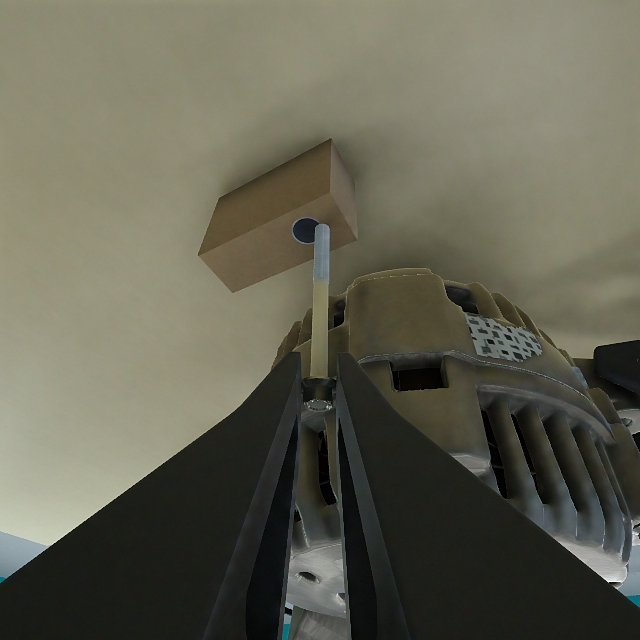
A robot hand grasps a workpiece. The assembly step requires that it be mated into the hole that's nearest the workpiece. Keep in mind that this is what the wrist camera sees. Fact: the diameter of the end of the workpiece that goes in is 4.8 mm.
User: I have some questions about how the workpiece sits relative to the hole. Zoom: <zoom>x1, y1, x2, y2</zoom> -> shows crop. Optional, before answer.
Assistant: <zoom>250, 190, 360, 300</zoom>
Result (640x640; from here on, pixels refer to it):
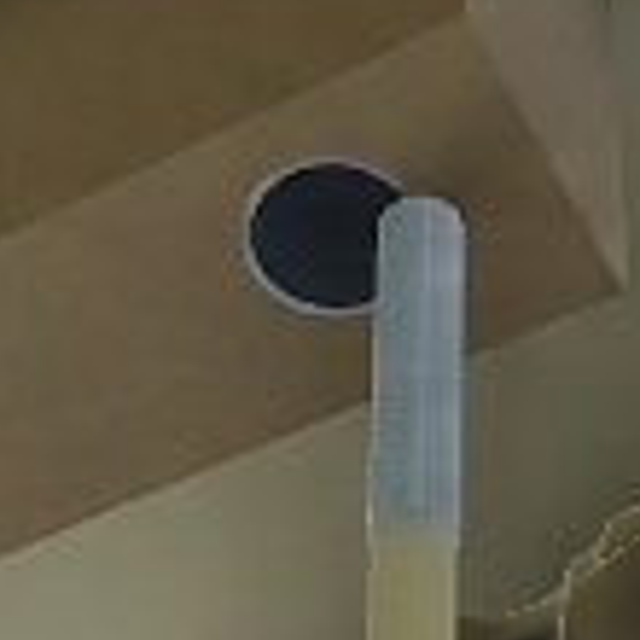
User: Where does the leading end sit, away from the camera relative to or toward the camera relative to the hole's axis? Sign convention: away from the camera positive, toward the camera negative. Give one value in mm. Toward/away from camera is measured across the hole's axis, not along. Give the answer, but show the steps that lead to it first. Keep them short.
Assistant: Leading end at [420, 221], hole at [334, 238]
Gap along the axis ≈ 1.4 mm
Pushed straight in, it lands at [421, 207]
Its miss has a component of 36.9 px toward the camera
Scale that way ≈ 14.89 px/mm
Offset = 36.9 / 14.89 = 2.5 mm
So: -2.5
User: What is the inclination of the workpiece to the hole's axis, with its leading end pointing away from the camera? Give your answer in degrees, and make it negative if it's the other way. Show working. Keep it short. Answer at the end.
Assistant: If it were straight, the workpiece would be seen about 33° from end-on
It's seen about 41° from end-on
Its back end leans 41 - 33 = 8° away from the camera, so its leading end points toward the camera
So: -8
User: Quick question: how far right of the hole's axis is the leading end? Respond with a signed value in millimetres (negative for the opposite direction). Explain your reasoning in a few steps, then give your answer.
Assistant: Leading end at [420, 221], hole at [334, 238]
Gap along the axis ≈ 1.4 mm
Pushed straight in, it lands at [421, 207]
Its miss has a component of 84.7 px right
Scale that way ≈ 17.48 px/mm
Offset = 84.7 / 17.48 = 4.8 mm
So: 4.8
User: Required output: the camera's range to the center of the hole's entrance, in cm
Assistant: 14.6 cm
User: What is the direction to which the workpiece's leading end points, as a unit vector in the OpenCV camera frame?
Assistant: [0.02, -0.79, 0.61]
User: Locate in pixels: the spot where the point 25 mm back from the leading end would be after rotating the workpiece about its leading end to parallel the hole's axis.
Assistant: [408, 506]
